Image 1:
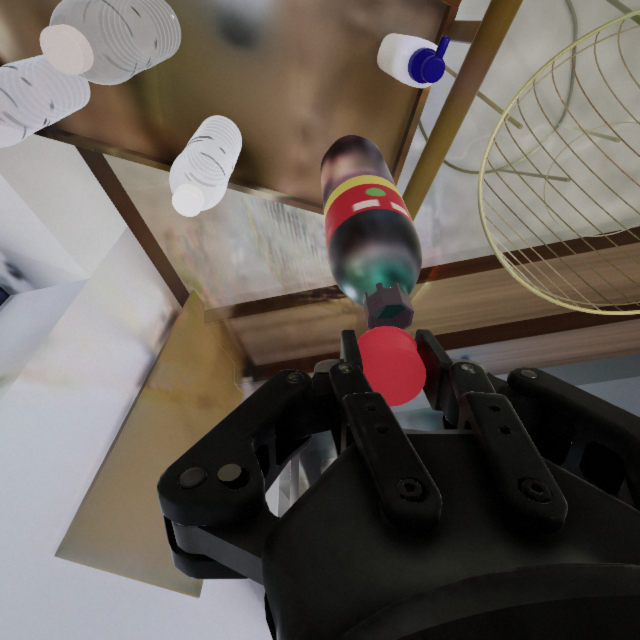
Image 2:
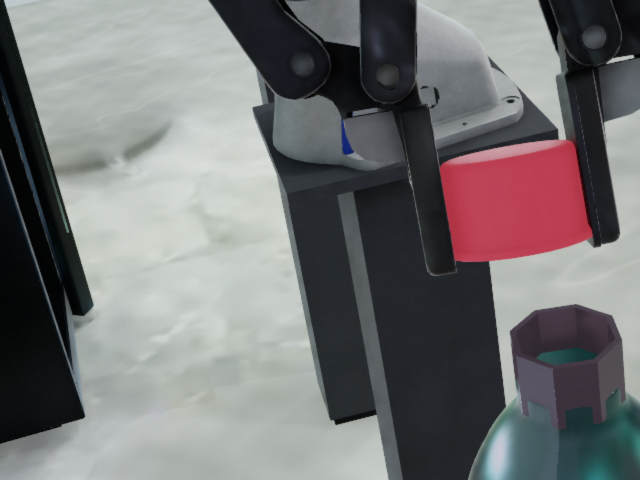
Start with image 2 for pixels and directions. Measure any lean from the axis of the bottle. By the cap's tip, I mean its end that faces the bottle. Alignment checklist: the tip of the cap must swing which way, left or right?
left

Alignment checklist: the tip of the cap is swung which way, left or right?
right

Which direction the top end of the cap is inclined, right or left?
It is inclined to the left.

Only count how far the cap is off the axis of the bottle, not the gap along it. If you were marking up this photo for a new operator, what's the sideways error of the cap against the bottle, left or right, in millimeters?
Left, 7.7 mm

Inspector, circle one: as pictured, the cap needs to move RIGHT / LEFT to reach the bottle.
Right

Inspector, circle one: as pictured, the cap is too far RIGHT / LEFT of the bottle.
Left

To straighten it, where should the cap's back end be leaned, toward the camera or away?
It should be leaned toward the camera.
